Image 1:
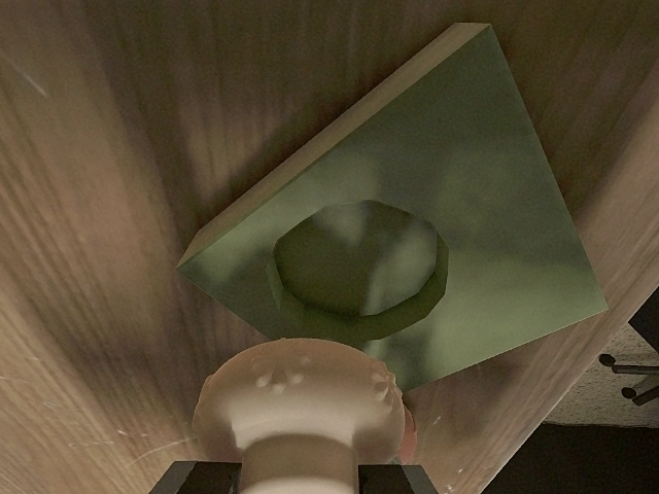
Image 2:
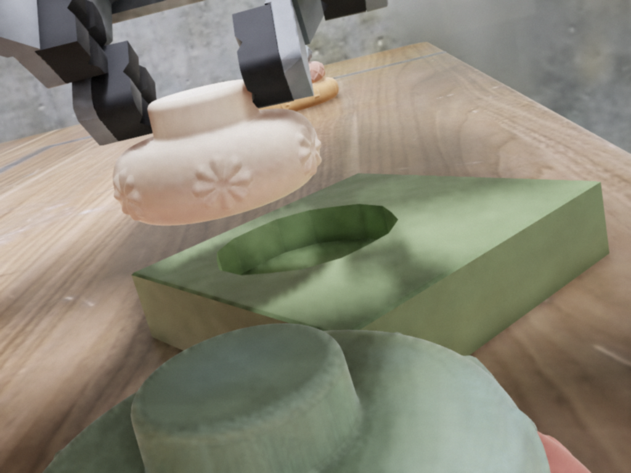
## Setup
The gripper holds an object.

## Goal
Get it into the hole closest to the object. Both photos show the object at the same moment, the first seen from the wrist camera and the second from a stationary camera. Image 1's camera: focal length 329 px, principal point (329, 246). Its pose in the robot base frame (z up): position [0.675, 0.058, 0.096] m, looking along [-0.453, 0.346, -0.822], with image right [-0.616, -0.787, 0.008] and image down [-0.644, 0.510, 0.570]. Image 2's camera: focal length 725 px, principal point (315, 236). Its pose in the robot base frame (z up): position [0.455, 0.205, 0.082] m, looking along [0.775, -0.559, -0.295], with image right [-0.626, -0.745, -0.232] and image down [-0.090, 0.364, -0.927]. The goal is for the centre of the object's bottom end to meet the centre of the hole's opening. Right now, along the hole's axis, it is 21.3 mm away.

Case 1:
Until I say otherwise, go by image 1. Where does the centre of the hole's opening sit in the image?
(358, 282)

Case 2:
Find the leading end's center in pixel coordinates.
(304, 388)

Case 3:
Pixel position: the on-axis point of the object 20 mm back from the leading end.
(300, 469)

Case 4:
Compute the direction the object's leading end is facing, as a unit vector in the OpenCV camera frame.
[-0.02, -0.58, 0.82]

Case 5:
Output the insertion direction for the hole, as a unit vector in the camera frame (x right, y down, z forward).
[-0.01, -0.57, 0.82]

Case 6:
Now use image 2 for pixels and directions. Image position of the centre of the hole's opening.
(305, 236)

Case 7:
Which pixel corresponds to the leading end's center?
(226, 196)

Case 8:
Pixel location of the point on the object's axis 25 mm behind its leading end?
(200, 99)

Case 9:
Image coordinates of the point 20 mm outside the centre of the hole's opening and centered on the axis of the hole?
(288, 170)

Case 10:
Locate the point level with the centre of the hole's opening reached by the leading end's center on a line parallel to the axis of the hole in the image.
(248, 272)

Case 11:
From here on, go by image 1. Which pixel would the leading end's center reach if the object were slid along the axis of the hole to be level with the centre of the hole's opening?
(307, 329)

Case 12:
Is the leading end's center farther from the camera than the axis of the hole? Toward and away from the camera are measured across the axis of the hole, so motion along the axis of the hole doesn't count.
yes

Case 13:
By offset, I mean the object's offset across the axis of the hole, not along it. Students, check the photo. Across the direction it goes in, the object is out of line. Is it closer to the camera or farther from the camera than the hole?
Farther

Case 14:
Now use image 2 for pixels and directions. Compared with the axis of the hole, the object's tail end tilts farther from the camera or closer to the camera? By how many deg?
closer, 1°

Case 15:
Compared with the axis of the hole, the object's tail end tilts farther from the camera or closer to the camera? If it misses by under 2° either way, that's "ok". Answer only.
ok

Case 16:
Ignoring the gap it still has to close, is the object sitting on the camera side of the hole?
Yes

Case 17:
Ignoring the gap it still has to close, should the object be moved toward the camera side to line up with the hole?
No
